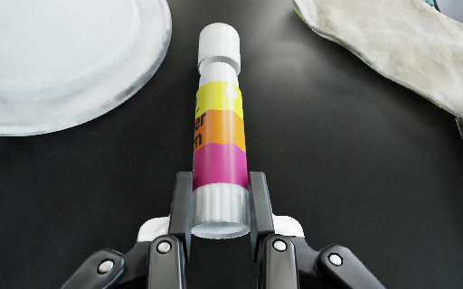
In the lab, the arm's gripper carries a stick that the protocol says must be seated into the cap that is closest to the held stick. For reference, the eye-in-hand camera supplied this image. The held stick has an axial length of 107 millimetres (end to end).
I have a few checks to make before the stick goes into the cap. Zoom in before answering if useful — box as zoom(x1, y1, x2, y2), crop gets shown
zoom(110, 0, 310, 200)
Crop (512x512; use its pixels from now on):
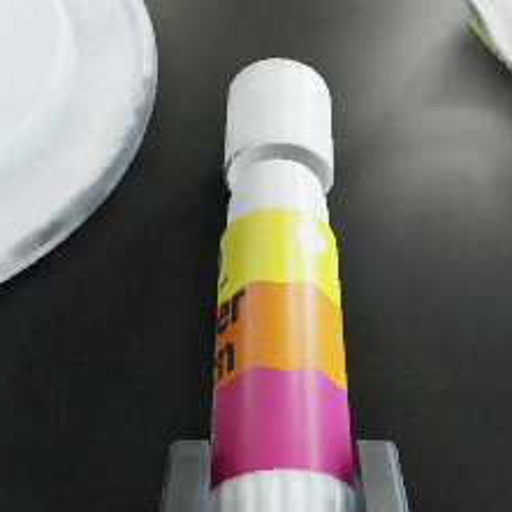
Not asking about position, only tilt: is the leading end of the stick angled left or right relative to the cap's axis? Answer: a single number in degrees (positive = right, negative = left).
-1
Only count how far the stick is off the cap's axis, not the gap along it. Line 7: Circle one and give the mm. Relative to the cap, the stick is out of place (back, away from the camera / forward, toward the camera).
Forward, toward the camera, 2.4 mm
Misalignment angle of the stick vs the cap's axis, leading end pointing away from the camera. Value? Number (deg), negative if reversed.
9
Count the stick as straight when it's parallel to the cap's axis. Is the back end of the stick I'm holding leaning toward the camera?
Yes.
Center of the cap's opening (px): (278, 178)
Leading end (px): (277, 193)
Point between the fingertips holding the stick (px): (281, 475)
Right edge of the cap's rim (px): (329, 179)
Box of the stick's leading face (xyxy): [233, 157, 321, 225]
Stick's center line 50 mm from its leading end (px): (279, 343)
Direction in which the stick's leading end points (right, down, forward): [-0.03, -0.84, 0.55]
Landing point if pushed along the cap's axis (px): (277, 172)
